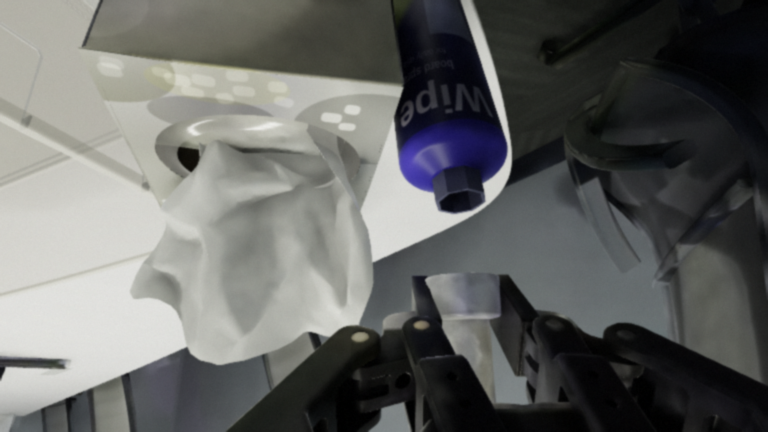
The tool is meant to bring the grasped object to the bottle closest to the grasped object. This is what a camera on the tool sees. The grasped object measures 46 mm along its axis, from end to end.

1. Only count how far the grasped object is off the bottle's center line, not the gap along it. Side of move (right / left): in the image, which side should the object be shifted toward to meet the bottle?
Right
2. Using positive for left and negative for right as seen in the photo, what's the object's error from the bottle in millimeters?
+5.2 mm
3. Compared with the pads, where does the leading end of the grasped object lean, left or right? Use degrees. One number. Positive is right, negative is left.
0
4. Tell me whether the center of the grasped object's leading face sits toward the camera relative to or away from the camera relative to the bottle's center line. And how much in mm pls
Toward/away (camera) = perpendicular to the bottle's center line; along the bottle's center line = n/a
7.0 mm toward
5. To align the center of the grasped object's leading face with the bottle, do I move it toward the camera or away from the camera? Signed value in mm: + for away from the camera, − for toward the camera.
7.0
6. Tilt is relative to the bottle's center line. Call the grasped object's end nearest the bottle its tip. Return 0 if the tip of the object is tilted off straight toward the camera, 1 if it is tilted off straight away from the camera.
0
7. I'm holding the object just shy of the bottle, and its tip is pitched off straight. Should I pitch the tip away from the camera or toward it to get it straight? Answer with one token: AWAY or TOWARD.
AWAY
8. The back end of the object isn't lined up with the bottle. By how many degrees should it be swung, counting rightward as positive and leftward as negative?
+6°
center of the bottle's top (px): [460, 202]
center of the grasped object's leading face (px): [461, 277]
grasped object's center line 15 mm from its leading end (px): [464, 317]
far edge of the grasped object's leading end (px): [463, 282]
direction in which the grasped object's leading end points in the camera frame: [-0.02, -0.96, 0.28]
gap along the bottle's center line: 36.9 mm
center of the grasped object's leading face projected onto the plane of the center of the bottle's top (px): [447, 196]
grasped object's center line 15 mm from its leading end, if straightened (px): [467, 315]
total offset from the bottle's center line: 8.7 mm
